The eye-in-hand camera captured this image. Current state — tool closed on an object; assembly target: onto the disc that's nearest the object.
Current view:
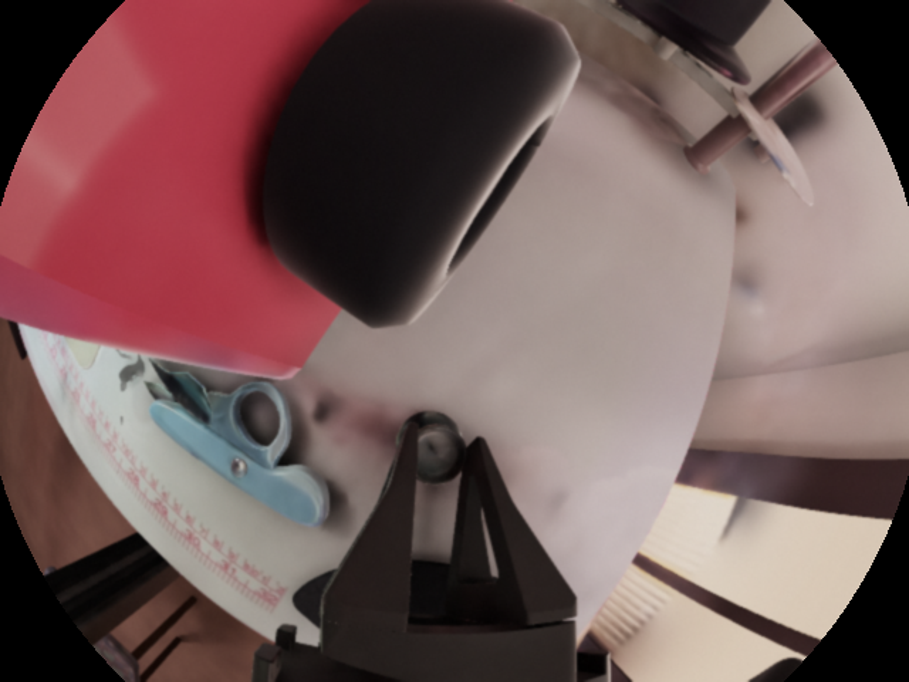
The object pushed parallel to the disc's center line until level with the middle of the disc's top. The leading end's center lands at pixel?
(434, 452)
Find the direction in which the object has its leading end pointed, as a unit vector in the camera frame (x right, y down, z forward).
[-0.25, 0.09, 0.96]
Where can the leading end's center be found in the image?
(435, 454)
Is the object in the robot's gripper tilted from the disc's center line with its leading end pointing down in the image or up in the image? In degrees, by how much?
Unclear from this view: probably between 29° up and 3° down. A closer look or another angle would help.
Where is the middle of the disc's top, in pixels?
(429, 444)
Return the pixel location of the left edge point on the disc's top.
(396, 444)
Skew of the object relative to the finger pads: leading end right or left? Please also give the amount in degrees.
Unclear from this view: probably between 18° left and 31° right. A closer look or another angle would help.
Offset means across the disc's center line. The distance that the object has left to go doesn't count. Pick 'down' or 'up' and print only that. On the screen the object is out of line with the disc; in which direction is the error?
down
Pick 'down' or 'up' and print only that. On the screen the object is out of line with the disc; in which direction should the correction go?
up
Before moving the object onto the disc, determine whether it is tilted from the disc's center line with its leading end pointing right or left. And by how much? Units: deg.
Can't tell exactly from this view: somewhere between 23° left and 10° right. I'd look again from closer, or from another side.
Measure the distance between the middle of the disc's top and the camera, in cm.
14.7 cm
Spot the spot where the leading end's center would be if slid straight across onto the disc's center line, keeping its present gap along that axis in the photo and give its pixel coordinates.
(430, 445)
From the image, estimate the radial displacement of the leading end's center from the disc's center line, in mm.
4
